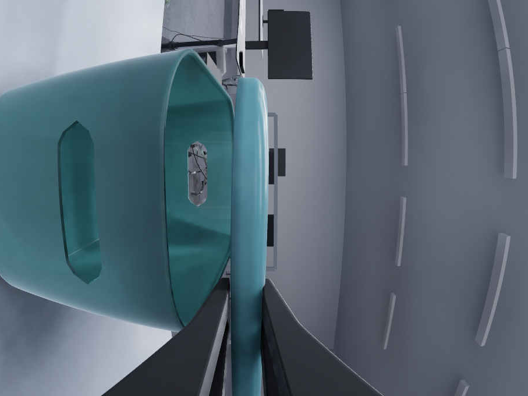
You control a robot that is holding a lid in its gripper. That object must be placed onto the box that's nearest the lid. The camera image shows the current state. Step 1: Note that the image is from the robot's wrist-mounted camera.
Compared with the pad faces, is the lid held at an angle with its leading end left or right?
left
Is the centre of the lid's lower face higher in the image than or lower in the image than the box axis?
lower
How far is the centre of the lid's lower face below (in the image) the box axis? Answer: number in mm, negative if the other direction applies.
32.6
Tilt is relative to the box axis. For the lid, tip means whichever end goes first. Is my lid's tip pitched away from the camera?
No.
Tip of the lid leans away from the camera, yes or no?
No
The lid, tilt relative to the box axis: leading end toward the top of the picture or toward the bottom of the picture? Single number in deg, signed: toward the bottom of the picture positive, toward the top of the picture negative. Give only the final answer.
-1
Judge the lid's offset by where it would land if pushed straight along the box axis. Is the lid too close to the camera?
Yes.
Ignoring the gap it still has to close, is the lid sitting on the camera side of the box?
Yes
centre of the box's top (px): [217, 183]
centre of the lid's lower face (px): [239, 226]
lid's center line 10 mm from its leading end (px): [253, 226]
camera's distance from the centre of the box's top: 24.9 cm
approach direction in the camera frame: [-1.00, 0.00, 0.04]
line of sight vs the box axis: 80 degrees
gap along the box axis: 20.5 mm
